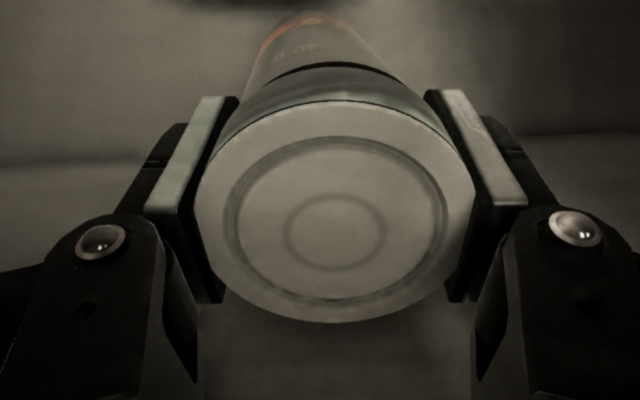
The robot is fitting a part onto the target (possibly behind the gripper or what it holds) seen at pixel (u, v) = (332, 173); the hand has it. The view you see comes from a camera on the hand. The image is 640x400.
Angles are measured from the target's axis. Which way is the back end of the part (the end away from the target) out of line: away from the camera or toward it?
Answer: Away from the camera
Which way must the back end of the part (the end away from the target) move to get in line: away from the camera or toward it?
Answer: Toward it
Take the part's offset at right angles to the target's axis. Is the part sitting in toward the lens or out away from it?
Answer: in
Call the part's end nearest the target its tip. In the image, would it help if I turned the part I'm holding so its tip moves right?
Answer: No
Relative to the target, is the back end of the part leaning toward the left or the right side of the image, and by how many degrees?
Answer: Toward the left side, 4 degrees
